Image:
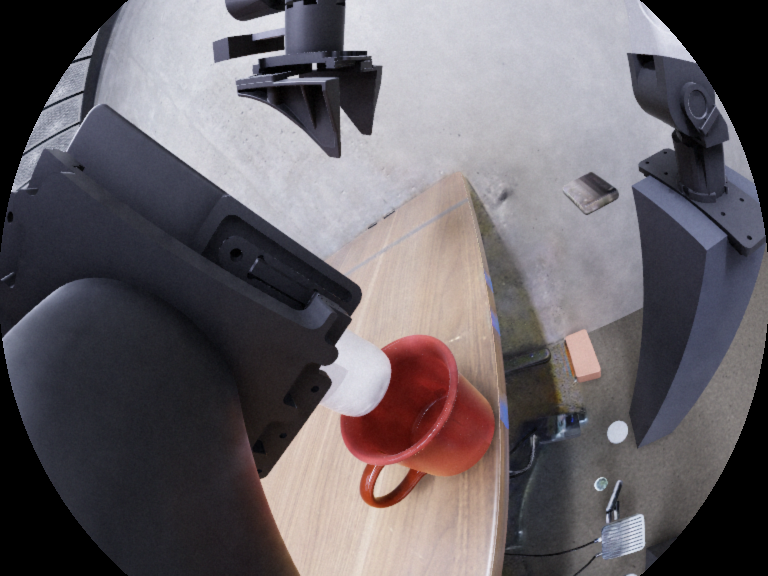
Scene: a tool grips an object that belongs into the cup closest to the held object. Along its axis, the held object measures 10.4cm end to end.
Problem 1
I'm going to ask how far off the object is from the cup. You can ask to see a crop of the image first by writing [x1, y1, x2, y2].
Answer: [310, 300, 530, 520]
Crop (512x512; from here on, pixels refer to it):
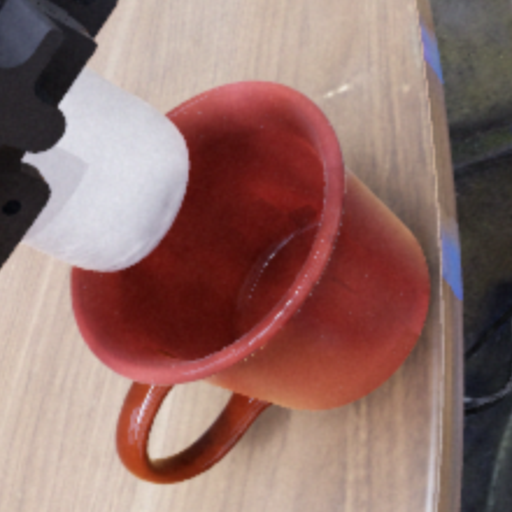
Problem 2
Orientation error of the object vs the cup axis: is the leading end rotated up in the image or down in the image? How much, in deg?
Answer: Up, 7 deg
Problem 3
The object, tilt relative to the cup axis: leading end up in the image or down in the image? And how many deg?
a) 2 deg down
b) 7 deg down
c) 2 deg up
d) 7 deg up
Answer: d
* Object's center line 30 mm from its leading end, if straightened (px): (65, 147)
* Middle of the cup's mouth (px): (185, 217)
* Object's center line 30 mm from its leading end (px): (54, 155)
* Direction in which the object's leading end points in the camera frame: [0.75, 0.55, 0.37]
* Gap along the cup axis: 7.0 mm
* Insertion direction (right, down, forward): [0.64, 0.64, 0.42]
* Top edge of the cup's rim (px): (270, 90)
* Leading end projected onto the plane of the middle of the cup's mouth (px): (158, 211)
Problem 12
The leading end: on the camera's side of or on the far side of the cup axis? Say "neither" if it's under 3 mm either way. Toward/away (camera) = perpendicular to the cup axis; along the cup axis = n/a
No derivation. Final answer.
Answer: Far side
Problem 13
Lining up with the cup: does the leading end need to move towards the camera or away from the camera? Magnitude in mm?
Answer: Towards, 11.4 mm
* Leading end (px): (142, 201)
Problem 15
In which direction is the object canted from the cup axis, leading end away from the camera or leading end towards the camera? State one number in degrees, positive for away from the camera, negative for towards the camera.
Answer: -6
